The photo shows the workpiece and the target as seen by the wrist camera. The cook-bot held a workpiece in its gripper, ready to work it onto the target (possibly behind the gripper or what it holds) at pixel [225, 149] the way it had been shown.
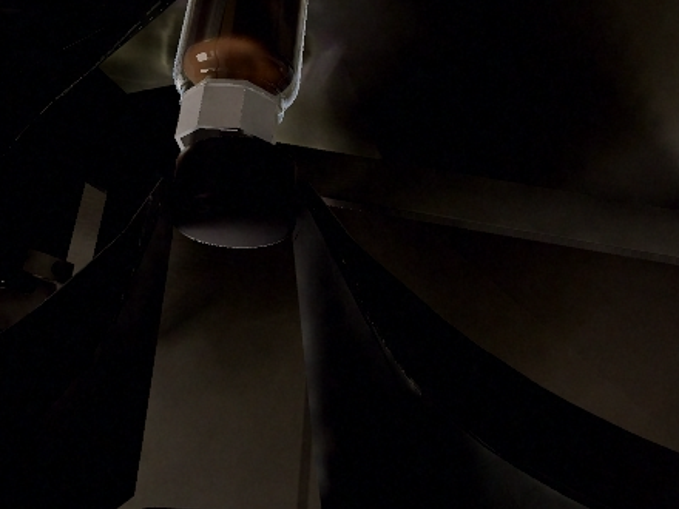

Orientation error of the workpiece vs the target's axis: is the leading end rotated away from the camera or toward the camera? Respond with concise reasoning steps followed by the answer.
If it were straight, the workpiece would be seen about 68° from end-on
It's seen about 60° from end-on
Its rear end leans 68 - 60 = 8° toward the camera, so its leading end points away from the camera
Answer: away
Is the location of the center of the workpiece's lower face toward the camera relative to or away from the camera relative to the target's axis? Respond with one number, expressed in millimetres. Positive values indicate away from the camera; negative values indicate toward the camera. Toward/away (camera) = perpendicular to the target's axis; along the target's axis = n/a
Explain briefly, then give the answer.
Leading end at (235, 168), target at (225, 149)
Gap along the axis ≈ 4.5 mm
Pushed straight on, it lands at (237, 155)
Its miss has a component of 3.5 px away from the camera
Scale that way ≈ 1.31 px/mm
Offset = 3.5 / 1.31 = 2.7 mm
Answer: 2.7
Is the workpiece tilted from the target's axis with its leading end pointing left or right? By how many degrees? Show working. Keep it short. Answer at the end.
Leading end at (235, 168)
10 mm back along its center line: (233, 197)
If it were straight, that would be at (231, 199)
The difference has a component of 2.0 px right
At about 3.37 px/mm, that's 2.0 / 3.37 = 0.6 mm
Its rear end leans asin(0.6 / 10) = 3° that way, so its leading end points left
Answer: left, 3 degrees
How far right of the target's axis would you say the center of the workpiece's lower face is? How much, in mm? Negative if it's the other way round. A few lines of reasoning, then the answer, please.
Leading end at (235, 168), target at (225, 149)
Gap along the axis ≈ 4.5 mm
Pushed straight on, it lands at (237, 155)
Its miss has a component of 13.2 px right
Scale that way ≈ 3.26 px/mm
Offset = 13.2 / 3.26 = 4.0 mm
Answer: 4.0
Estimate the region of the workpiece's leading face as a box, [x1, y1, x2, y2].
[176, 135, 296, 195]
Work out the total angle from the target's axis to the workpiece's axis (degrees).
9 degrees
